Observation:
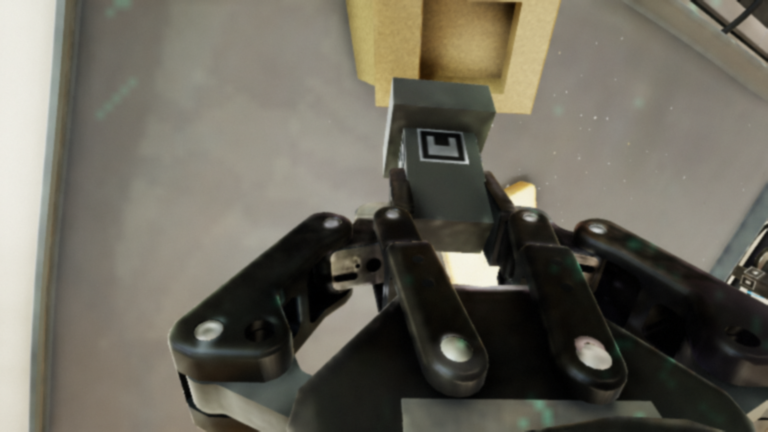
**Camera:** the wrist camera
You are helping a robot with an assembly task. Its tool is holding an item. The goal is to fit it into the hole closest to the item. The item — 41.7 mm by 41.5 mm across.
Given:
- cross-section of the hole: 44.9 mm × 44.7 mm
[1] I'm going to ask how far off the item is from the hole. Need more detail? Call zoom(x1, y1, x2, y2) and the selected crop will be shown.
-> zoom(250, 0, 580, 330)
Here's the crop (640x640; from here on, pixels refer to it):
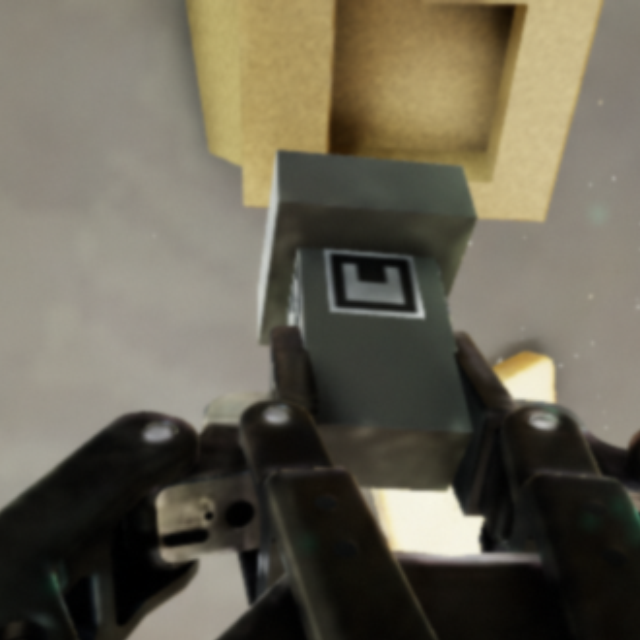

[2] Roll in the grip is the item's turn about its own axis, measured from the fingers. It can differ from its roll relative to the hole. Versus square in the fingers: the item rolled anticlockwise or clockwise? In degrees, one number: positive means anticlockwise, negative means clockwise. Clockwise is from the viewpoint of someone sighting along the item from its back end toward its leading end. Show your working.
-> Across its leading end, its midline runs from [266, 227] to [438, 240]
Square in the fingers, that would run from [265, 231] to [439, 236]
So it's rolled about 3° clockwise
So: -3

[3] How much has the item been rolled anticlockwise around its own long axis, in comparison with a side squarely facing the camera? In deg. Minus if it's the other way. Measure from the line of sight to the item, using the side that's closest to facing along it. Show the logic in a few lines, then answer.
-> Across its leading end, its midline runs from [266, 227] to [438, 240]
Square to the camera, that would run from [267, 248] to [441, 219]
So it's rolled about 17° clockwise
So: -17

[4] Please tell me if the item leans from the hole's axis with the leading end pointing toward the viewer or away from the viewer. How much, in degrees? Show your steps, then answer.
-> Leading end at [352, 234]
50 mm back along its center line: [373, 391]
If it were straight, that would be at [342, 373]
The difference has a component of 19.1 px away from the viewer
At about 3.79 px/mm, that's 19.1 / 3.79 = 5.0 mm
Its back end leans asin(5.0 / 50) = 6° that way, so its leading end points toward the viewer
So: 6 deg toward

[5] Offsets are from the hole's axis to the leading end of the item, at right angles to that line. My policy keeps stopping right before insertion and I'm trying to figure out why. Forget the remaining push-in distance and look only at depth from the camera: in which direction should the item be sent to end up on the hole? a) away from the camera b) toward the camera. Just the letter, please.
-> b

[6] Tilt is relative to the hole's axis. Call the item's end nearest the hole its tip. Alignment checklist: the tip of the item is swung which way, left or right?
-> left

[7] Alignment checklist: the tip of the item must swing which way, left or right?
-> right

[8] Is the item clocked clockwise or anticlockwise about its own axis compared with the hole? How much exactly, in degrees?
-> 7 deg clockwise

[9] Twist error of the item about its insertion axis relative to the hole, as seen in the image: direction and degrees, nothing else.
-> clockwise 7°
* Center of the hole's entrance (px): [417, 96]
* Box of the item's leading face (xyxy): [257, 148, 463, 305]
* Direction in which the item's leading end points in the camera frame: [-0.01, -0.77, 0.64]
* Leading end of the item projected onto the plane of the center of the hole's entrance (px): [358, 162]
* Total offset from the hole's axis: 22.8 mm
